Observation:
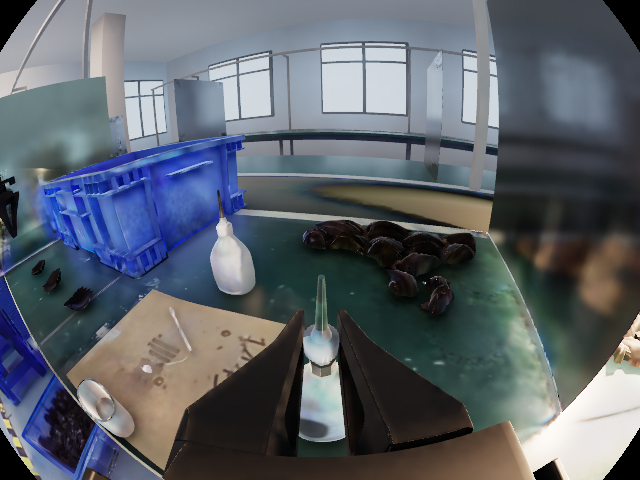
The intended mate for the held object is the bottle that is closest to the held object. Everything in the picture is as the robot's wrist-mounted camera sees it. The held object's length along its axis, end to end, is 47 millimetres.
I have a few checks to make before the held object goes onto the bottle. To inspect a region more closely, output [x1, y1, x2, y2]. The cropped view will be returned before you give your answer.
[250, 240, 390, 380]
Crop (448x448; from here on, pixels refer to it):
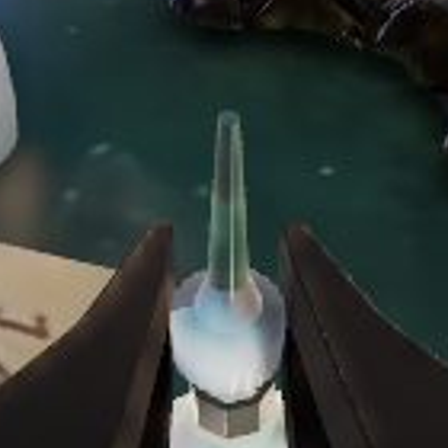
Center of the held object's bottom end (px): (227, 346)
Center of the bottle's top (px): (231, 376)
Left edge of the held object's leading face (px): (170, 347)
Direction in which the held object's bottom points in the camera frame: [0.00, 0.81, 0.59]
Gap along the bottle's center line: 3.1 mm
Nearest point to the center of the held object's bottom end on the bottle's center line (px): (231, 363)
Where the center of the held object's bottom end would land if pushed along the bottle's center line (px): (228, 359)
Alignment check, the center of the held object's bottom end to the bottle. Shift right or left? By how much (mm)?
0.4 mm right
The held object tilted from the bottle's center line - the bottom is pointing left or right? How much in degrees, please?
1 degree left
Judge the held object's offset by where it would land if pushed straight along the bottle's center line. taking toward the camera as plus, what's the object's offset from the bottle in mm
-3.2 mm
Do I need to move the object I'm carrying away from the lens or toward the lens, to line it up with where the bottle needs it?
I need to move it toward the lens.
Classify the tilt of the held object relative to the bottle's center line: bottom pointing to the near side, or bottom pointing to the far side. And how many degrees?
9 degrees to the far side
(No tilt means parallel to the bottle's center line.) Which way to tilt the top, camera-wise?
Away from the camera.
